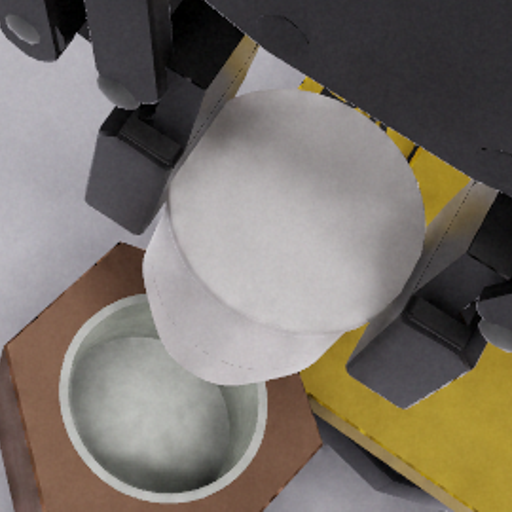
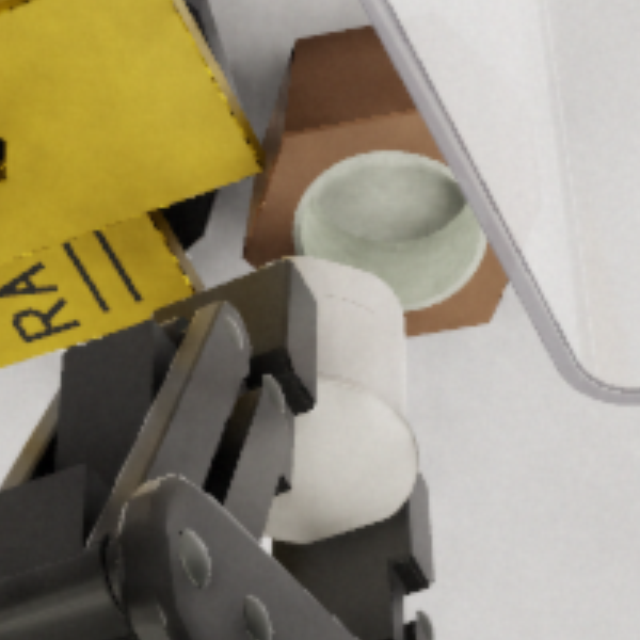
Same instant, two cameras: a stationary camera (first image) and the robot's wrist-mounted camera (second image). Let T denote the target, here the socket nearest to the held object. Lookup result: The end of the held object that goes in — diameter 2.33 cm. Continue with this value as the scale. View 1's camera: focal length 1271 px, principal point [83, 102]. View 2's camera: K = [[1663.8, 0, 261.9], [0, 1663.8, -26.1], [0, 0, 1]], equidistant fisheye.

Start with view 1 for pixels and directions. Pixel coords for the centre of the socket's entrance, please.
[164, 394]
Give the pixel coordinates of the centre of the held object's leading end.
[239, 288]
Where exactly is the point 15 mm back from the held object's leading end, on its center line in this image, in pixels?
[271, 243]
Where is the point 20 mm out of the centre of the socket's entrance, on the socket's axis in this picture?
[198, 347]
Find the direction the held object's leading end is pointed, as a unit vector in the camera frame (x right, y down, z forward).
[-0.11, 0.45, 0.89]
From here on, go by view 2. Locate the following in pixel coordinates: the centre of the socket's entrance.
[390, 234]
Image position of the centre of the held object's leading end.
[313, 329]
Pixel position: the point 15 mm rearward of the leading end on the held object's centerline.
[309, 404]
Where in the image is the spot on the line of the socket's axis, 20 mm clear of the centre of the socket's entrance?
[387, 323]
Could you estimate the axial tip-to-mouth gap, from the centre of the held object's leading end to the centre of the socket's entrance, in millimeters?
16.4
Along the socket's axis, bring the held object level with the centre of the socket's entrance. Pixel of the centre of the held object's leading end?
[319, 256]
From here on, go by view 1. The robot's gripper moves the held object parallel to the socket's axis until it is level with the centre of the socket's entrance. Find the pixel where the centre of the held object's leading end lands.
[209, 330]
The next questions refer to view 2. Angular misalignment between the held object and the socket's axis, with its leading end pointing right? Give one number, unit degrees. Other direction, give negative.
-1.4
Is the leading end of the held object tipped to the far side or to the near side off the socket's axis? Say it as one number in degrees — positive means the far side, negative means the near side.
-0.1
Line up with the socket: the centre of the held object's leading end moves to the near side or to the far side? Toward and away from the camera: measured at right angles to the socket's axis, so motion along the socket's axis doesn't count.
near side
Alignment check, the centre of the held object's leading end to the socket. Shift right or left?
right
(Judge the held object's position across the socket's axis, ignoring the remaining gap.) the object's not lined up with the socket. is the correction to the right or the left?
to the right
